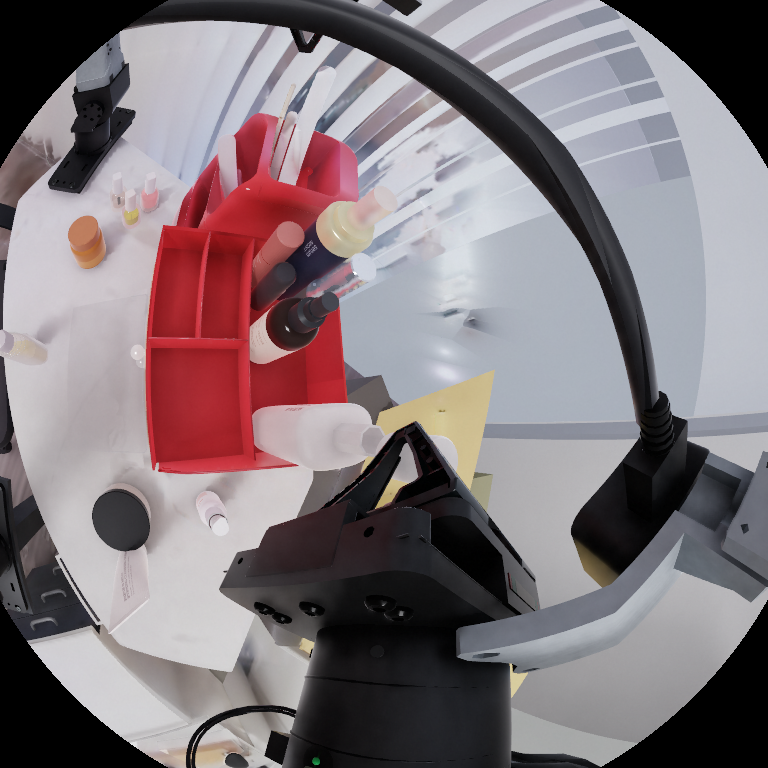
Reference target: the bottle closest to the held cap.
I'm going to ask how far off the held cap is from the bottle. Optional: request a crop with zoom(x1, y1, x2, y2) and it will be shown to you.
zoom(320, 390, 440, 510)
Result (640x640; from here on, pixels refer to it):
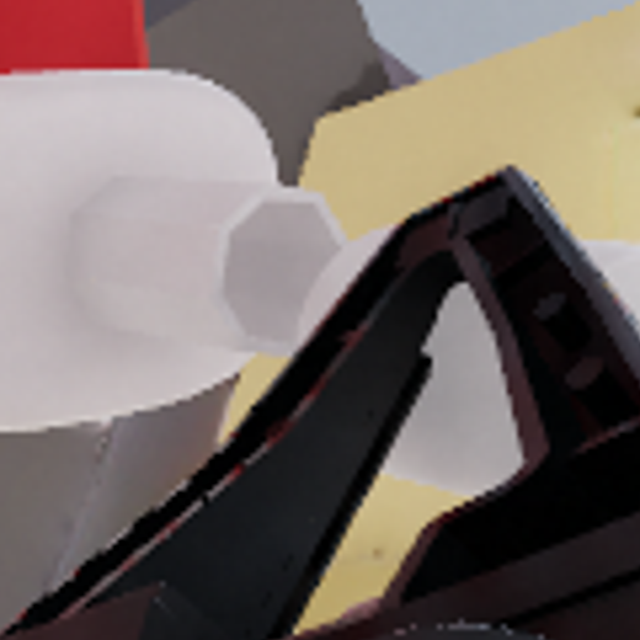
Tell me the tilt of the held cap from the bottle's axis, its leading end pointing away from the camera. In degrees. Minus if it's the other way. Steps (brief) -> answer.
If it were straight, the held cap would be seen about 43° from end-on
It's seen about 36° from end-on
Its rear end leans 43 - 36 = 7° nearer to the camera, so its leading end points further from the camera
So: 7
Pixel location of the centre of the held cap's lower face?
(401, 349)
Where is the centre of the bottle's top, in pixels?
(283, 270)
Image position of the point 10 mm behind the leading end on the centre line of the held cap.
(460, 359)
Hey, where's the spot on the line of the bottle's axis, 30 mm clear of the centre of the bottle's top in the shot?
(469, 291)
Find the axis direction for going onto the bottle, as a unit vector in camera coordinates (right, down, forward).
[-0.64, 0.07, 0.76]
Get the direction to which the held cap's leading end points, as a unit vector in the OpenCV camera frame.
[-0.55, 0.09, 0.83]
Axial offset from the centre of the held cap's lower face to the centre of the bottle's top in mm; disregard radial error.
21.8 mm
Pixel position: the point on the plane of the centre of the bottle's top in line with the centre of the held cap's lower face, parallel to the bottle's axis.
(272, 329)
